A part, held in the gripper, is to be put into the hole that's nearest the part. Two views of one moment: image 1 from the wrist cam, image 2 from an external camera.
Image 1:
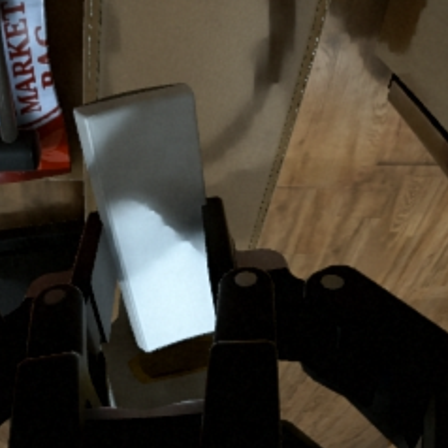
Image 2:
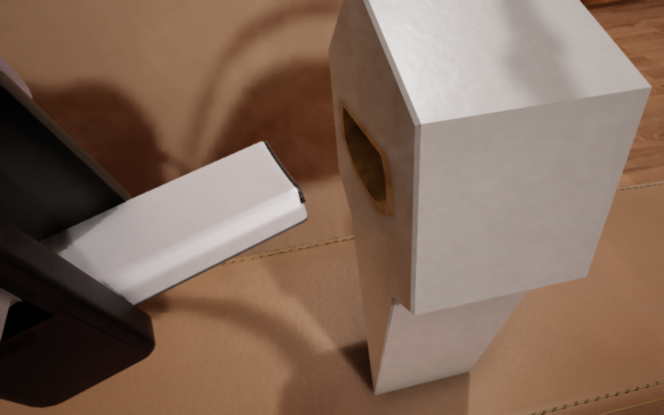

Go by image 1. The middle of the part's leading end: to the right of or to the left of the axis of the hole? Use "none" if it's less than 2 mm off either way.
left

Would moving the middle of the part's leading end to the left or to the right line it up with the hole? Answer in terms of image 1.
right

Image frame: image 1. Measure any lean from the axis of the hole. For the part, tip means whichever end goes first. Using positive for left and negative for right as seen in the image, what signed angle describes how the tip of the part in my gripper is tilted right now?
-15°

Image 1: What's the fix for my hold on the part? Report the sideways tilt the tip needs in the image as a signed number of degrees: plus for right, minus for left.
-15°

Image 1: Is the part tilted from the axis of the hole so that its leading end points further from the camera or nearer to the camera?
nearer

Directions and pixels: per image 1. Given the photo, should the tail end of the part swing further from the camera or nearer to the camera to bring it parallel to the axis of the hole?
nearer

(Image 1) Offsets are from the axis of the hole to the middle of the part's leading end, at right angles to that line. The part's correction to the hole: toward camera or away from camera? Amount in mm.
Away from camera, 1.5 mm.

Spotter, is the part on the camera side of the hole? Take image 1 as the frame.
Yes

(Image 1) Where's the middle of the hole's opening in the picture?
[183, 356]

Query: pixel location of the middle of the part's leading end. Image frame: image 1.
[179, 335]

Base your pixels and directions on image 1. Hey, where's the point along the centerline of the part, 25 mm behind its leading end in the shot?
[169, 286]

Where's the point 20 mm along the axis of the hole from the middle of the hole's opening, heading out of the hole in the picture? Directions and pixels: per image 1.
[189, 329]

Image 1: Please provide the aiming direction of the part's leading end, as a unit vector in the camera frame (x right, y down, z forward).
[0.11, 0.85, 0.52]

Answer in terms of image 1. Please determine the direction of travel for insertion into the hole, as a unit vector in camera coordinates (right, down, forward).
[-0.14, 0.76, 0.63]

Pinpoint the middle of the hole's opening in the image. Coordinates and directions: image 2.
[361, 156]

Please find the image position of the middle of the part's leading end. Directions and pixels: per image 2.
[288, 175]

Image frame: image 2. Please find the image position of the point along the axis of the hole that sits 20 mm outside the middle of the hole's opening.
[273, 171]

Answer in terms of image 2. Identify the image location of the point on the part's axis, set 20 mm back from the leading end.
[200, 217]

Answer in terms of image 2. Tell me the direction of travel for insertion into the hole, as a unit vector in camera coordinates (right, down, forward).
[0.98, -0.18, 0.12]

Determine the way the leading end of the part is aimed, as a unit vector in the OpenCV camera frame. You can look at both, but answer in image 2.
[0.88, -0.44, 0.16]

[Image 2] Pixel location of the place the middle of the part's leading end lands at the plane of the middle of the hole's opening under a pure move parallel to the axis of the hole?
[365, 162]

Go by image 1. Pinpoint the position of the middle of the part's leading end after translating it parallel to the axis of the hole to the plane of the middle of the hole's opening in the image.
[175, 358]

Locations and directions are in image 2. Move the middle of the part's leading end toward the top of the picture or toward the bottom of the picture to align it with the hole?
up

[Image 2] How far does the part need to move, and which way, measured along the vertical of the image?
1.5 mm toward the top
